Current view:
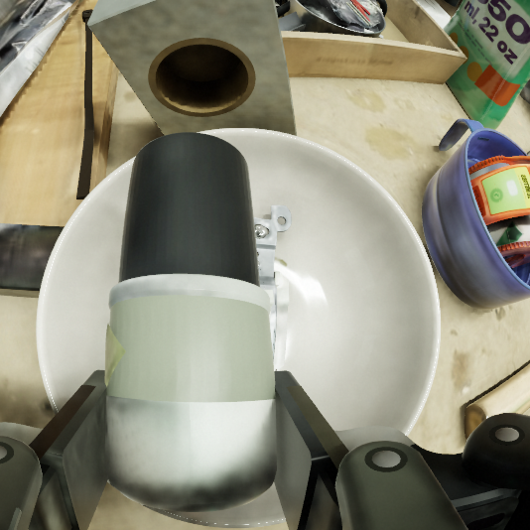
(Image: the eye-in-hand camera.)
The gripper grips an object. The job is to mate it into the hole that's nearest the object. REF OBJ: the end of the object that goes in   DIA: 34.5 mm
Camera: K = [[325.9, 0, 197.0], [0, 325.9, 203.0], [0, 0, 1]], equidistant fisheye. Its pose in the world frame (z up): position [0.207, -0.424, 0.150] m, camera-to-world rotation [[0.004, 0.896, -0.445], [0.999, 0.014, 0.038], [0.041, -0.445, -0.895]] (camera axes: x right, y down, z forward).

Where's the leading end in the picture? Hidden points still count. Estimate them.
(189, 169)
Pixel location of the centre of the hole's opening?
(202, 81)
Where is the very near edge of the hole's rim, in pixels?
(202, 43)
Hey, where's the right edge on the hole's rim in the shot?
(248, 82)
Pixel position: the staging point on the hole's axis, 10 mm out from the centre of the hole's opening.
(202, 100)
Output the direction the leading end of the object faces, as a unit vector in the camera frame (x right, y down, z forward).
[0.00, -0.85, 0.53]
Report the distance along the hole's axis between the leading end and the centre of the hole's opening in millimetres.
42 mm
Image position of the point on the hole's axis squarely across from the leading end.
(203, 175)
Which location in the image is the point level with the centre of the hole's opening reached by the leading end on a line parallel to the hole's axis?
(191, 75)
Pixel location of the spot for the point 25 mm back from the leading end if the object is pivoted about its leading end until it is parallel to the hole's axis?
(189, 250)
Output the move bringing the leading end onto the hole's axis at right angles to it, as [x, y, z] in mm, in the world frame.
[0.0, 4.2, -3.2]
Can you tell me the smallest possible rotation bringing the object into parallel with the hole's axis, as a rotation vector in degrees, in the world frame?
[0, 5, 0]
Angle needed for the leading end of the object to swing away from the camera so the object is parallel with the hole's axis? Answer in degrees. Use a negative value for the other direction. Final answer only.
-5
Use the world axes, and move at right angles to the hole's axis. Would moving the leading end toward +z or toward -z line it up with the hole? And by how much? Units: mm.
3 mm -z
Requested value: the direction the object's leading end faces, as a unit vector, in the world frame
[-1.00, 0.01, -0.09]
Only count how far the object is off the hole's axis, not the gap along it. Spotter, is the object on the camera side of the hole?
Yes
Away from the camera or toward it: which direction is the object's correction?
Away from the camera.
